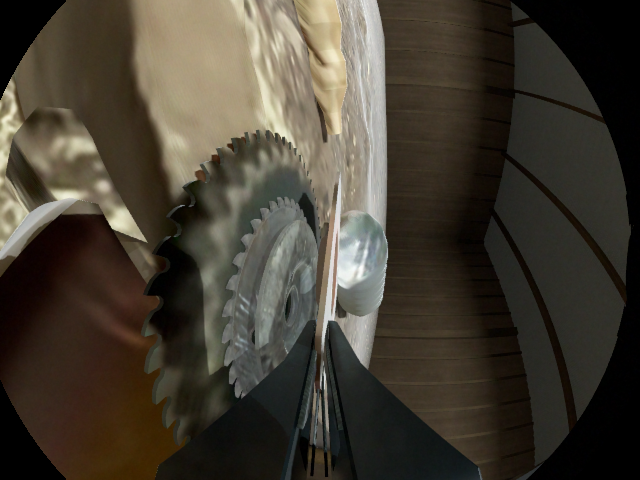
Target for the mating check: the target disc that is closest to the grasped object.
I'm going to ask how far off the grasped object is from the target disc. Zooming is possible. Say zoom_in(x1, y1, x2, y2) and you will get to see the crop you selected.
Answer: zoom_in(140, 90, 440, 390)
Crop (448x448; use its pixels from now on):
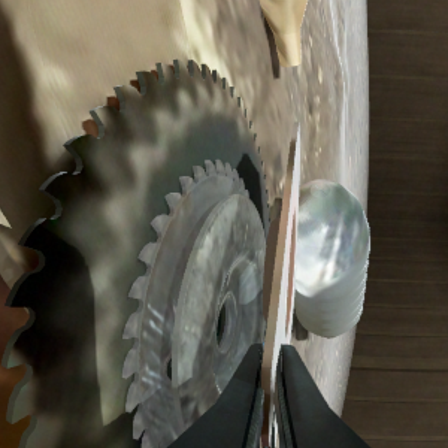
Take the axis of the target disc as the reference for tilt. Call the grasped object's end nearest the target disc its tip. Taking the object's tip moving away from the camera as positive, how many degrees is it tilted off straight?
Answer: -7.4°
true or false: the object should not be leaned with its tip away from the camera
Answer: false
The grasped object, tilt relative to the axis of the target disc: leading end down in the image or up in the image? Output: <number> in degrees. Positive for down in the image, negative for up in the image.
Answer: 0.5
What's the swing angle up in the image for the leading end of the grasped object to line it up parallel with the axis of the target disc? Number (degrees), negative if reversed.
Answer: 0.5
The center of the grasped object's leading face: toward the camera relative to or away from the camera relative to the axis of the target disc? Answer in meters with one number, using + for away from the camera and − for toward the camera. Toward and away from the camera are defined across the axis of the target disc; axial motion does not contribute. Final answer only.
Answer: 0.0134
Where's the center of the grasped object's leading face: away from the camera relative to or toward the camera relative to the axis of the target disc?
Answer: Away
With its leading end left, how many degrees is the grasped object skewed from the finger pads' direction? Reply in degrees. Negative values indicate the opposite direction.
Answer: 83.2
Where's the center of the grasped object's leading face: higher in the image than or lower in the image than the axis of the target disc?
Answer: Higher
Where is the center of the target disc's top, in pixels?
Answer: [241, 320]
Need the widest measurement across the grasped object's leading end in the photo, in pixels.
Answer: 106 px
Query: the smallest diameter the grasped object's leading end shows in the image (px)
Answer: 11 px
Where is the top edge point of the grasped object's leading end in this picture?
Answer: [273, 219]
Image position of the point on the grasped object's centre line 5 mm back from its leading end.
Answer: [282, 272]
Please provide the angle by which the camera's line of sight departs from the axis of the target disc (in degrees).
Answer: 73.1°
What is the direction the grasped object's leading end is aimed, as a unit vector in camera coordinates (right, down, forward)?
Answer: [-0.99, -0.06, 0.11]
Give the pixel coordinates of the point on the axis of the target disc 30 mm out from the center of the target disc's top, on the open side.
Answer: [328, 328]
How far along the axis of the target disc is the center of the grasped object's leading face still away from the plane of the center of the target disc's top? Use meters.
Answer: 0.0053 m
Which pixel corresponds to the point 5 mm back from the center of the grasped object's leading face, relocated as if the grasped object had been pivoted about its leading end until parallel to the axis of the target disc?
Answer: [282, 272]
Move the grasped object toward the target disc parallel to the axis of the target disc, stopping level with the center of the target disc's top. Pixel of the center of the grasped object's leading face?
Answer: [256, 270]
